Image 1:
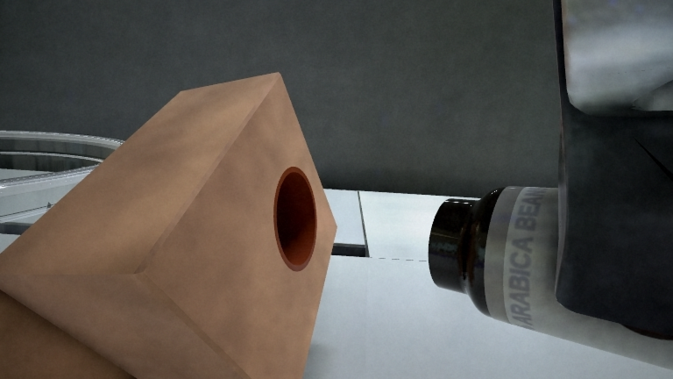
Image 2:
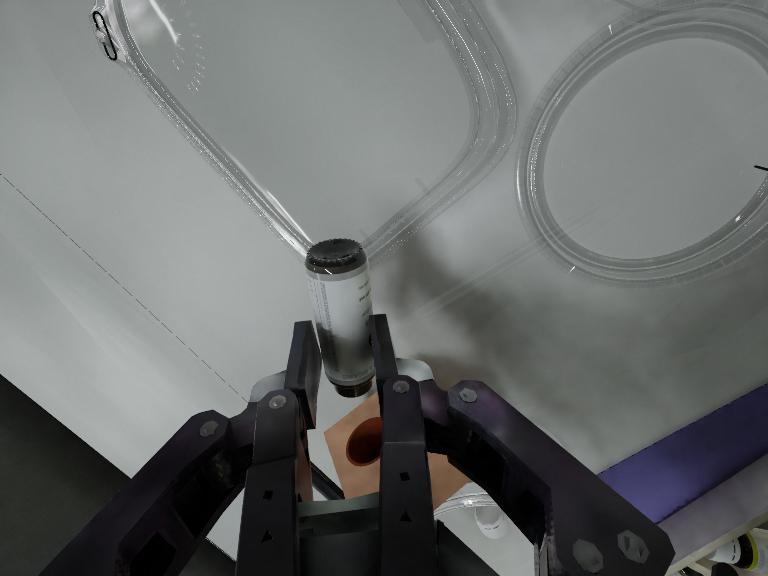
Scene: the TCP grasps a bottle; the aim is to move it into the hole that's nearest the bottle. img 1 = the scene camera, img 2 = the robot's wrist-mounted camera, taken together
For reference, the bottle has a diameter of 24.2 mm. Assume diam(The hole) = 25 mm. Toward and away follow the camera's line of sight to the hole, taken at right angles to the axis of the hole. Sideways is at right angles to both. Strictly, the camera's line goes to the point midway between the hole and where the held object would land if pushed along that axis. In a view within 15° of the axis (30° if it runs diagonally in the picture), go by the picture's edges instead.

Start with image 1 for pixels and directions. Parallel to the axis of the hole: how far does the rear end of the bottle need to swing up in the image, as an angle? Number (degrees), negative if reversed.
+9
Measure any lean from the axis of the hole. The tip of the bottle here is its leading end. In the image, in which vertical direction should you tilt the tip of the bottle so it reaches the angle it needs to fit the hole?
Down
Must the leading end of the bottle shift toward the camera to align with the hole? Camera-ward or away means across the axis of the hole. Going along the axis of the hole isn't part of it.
no
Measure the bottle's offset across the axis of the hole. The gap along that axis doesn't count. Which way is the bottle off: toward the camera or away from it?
Toward the camera, 11 mm.
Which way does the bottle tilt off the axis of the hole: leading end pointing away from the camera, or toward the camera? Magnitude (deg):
away, 23°
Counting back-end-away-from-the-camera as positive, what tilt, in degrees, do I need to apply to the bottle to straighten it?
23 degrees
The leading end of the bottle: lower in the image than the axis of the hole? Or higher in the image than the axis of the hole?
lower
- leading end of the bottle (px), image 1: (448, 242)
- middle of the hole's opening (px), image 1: (298, 218)
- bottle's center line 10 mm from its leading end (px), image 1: (500, 251)
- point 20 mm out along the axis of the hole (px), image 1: (370, 214)
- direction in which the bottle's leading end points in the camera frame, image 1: [-0.75, -0.05, 0.66]
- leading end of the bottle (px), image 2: (353, 382)
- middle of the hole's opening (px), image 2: (368, 440)
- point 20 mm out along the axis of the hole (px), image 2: (349, 417)
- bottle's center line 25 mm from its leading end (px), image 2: (347, 342)
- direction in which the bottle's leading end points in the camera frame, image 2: [0.06, 0.85, 0.53]
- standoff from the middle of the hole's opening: 38 mm
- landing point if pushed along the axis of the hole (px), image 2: (390, 429)
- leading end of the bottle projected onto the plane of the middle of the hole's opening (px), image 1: (280, 247)
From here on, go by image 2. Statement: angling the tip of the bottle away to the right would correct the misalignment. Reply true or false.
true
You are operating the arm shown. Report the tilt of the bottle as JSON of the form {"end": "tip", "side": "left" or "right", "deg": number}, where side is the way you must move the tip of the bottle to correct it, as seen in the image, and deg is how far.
{"end": "tip", "side": "right", "deg": 21}
